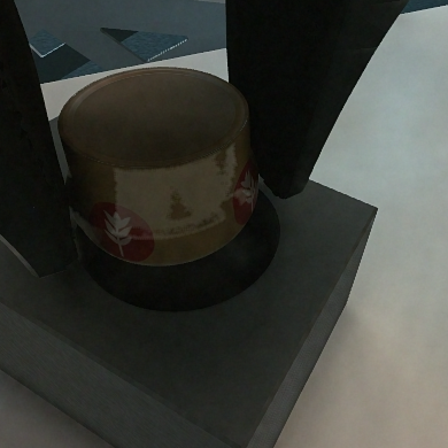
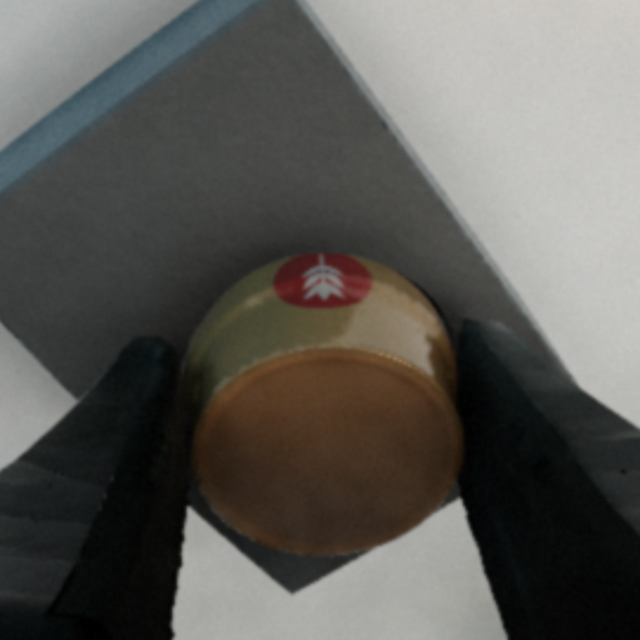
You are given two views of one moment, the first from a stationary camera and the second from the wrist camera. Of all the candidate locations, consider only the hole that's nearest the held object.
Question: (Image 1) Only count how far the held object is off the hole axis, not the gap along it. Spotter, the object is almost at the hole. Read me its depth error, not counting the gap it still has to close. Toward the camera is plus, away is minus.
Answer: -5 mm

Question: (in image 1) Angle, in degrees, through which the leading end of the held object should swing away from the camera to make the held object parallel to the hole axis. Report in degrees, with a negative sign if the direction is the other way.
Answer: 0

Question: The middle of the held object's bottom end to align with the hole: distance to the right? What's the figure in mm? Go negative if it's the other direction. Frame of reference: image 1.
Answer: 2

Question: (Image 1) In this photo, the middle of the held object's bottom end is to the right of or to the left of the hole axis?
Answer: left

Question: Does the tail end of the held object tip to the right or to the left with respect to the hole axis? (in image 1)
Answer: left

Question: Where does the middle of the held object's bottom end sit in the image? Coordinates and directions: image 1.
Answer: [169, 198]

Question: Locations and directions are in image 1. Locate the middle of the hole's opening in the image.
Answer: [182, 225]

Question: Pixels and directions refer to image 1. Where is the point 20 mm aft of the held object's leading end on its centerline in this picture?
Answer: [158, 116]

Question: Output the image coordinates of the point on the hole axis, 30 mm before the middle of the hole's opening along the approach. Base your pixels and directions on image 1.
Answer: [176, 96]

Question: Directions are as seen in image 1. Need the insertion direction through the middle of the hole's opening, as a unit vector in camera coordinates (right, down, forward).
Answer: [-0.12, 0.75, 0.65]

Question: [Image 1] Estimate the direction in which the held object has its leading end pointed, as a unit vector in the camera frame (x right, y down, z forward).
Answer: [-0.07, 0.75, 0.66]

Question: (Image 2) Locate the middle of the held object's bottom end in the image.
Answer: [319, 366]

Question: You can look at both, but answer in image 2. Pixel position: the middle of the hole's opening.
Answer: [323, 384]

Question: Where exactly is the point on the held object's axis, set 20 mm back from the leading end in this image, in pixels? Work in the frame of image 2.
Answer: [328, 454]

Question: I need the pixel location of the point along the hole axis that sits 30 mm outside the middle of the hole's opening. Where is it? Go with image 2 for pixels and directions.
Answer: [351, 521]

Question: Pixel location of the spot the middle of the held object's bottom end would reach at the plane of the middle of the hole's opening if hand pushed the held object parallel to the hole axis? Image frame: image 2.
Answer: [317, 354]

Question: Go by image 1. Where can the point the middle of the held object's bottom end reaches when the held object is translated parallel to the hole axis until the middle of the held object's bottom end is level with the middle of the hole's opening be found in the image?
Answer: [170, 209]

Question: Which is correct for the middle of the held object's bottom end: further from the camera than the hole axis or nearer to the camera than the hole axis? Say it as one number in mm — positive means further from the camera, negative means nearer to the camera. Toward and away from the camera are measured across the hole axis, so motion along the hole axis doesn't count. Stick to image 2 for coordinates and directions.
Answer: -5

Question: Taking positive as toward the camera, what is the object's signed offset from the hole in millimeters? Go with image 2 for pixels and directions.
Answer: +5 mm
